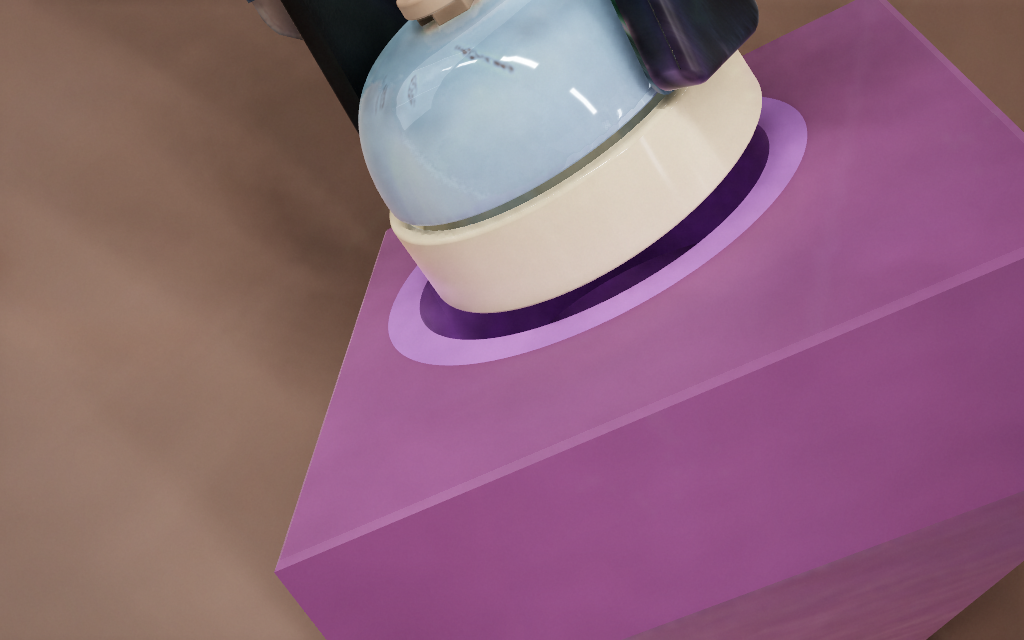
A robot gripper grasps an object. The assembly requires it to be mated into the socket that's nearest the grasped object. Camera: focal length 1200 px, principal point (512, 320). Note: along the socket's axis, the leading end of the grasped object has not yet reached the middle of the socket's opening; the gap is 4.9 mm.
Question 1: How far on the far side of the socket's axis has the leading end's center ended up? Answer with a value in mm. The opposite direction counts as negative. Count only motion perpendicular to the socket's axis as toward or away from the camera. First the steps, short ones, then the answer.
Leading end at (590, 182), socket at (586, 219)
Gap along the axis ≈ 4.9 mm
Pushed straight in, it lands at (602, 205)
Its miss has a component of 5.4 px to the far side
Scale that way ≈ 2.0 px/mm
Offset = 5.4 / 2.0 = 2.7 mm
Answer: 2.7
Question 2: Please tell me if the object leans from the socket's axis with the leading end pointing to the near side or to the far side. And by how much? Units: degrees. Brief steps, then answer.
Leading end at (590, 182)
30 mm back along its center line: (497, 44)
If it were straight, that would be at (510, 32)
The difference has a component of 2.6 px to the near side
At about 1.24 px/mm, that's 2.6 / 1.24 = 2.1 mm
Its back end leans asin(2.1 / 30) = 4° that way, so its leading end points to the far side
Answer: 4 deg to the far side
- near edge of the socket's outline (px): (623, 291)
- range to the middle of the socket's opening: 21.3 cm
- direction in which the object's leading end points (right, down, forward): [0.54, 0.71, 0.45]
